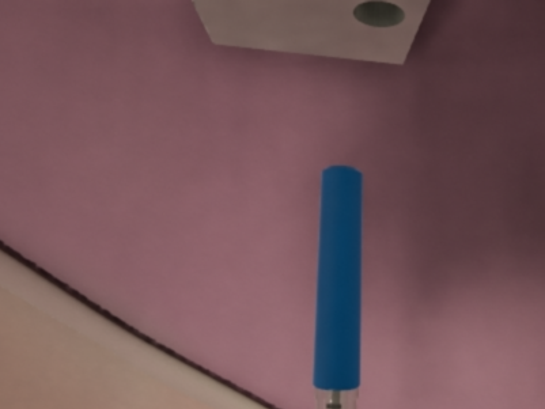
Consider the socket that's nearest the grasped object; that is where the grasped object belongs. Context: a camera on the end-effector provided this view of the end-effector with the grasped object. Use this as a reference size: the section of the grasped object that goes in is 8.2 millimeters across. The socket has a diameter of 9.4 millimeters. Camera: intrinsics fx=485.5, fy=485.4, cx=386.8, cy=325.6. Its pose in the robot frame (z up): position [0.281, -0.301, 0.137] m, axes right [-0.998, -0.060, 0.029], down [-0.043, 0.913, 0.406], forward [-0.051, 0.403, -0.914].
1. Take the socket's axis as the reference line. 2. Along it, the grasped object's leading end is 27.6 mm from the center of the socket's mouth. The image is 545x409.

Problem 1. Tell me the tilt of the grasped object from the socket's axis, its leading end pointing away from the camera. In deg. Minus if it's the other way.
3.4
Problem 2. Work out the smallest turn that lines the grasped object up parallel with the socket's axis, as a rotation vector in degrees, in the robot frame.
[-3, 0, -1]
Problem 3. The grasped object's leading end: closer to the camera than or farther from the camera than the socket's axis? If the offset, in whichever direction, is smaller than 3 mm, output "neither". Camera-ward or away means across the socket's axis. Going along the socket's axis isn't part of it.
neither
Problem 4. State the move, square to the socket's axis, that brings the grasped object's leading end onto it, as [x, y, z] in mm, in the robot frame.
[-5.6, 0.2, -0.5]
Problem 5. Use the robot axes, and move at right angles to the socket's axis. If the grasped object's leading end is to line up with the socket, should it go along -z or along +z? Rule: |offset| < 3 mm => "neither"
neither
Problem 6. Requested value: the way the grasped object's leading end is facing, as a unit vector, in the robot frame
[0.01, -0.94, -0.34]
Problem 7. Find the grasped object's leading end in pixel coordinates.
(342, 169)
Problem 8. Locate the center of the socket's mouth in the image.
(379, 14)
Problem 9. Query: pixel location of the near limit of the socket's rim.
(380, 1)
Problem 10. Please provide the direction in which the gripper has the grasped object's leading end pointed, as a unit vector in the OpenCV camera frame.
[0.03, -1.00, -0.07]
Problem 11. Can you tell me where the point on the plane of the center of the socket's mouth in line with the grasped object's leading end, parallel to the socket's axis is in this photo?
(347, 10)
